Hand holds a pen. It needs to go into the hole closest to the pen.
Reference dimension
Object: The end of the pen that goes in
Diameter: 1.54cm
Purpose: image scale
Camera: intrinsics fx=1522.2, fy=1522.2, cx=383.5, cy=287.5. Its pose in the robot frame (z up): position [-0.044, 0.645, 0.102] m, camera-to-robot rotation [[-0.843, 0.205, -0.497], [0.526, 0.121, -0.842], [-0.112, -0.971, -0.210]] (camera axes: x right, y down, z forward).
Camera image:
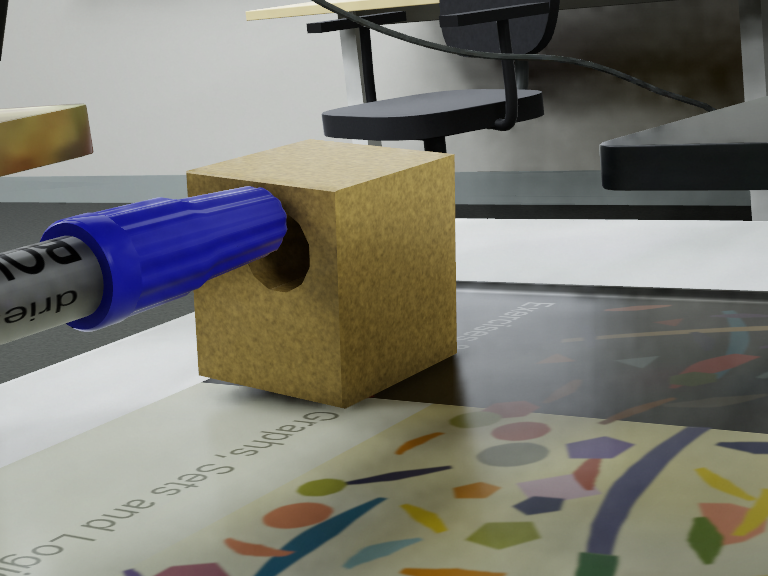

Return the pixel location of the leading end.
(263, 219)

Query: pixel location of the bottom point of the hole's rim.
(289, 291)

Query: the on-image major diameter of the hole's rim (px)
87

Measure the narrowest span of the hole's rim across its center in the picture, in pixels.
63

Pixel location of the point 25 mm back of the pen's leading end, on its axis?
(175, 245)

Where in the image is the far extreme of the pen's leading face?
(239, 227)

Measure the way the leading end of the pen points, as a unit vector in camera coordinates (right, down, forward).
[0.57, -0.23, 0.79]

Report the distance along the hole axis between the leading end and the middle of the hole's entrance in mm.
1.0 mm

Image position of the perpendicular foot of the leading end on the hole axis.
(272, 251)

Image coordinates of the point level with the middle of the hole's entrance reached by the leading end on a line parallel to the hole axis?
(266, 218)

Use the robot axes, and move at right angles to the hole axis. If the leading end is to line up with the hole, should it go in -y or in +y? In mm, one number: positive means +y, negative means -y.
1.2

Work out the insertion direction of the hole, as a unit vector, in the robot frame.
[-0.92, -0.38, 0.00]

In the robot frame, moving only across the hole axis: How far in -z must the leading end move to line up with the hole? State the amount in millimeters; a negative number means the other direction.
6.3

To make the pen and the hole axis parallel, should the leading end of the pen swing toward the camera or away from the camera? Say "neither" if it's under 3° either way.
neither

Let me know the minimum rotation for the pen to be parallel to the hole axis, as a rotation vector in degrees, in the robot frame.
[0, 0, 0]
